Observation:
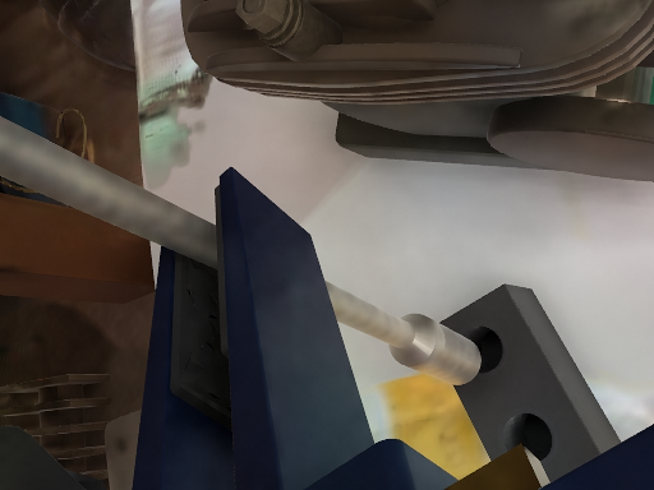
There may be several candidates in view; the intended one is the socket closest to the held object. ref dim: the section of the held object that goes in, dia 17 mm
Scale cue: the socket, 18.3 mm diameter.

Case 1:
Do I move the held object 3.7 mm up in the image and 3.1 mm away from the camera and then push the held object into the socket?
No. Swing the held object's tail end 12° down in the image, pivoting on its leading end. Then make that move, and slide it straight in.
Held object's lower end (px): [458, 361]
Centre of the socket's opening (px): [479, 349]
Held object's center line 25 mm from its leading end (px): [427, 347]
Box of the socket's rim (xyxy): [457, 326, 502, 373]
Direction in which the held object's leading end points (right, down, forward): [0.56, 0.31, 0.77]
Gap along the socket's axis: 30.1 mm
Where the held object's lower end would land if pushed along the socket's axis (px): [488, 358]
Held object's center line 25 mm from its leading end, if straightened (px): [428, 363]
